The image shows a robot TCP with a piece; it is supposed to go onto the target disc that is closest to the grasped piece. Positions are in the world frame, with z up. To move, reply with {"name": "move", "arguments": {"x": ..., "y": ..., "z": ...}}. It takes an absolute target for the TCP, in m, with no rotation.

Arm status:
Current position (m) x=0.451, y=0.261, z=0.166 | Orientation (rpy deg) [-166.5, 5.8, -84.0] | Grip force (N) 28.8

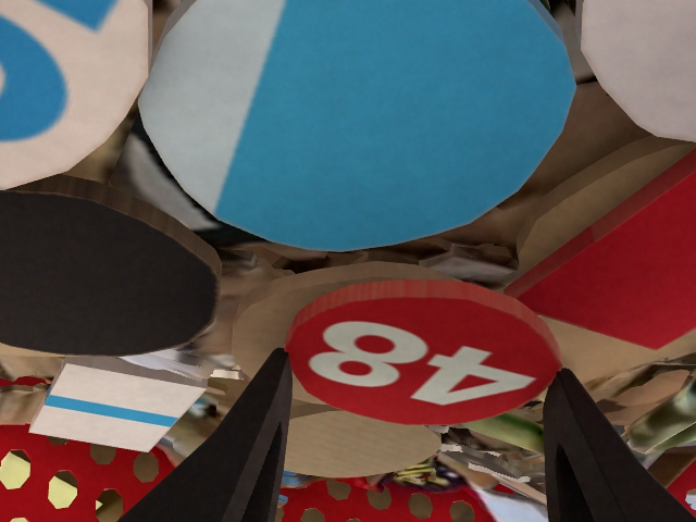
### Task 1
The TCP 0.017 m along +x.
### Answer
{"name": "move", "arguments": {"x": 0.468, "y": 0.261, "z": 0.166}}
